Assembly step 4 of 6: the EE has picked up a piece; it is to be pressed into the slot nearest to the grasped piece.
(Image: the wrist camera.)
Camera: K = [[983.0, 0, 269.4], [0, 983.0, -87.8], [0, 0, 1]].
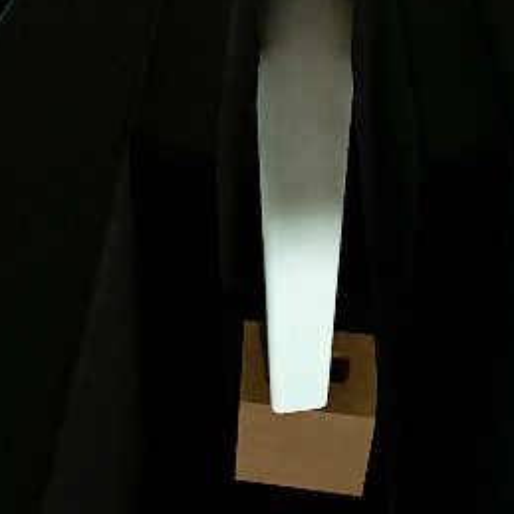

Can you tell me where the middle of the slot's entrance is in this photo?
(317, 365)

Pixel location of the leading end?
(299, 399)

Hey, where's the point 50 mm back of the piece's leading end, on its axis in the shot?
(301, 245)

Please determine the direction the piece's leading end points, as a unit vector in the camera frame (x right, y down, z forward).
[0.02, 0.68, 0.73]

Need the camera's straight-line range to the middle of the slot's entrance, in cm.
16.0 cm

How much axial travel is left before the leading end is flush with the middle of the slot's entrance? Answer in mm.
2.4 mm

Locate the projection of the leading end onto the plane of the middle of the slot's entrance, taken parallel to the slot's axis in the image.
(298, 406)

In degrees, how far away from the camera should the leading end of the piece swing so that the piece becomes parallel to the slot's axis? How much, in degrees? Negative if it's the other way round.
-5

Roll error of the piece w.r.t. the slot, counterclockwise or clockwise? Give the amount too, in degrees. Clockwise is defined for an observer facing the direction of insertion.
Counterclockwise, 14°

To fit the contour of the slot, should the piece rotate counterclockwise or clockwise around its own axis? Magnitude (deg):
Clockwise, 14°

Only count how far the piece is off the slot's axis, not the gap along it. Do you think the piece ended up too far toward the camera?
Yes

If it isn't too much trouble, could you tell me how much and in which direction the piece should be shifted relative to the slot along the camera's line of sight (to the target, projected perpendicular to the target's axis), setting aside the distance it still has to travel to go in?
6.1 mm away from the camera
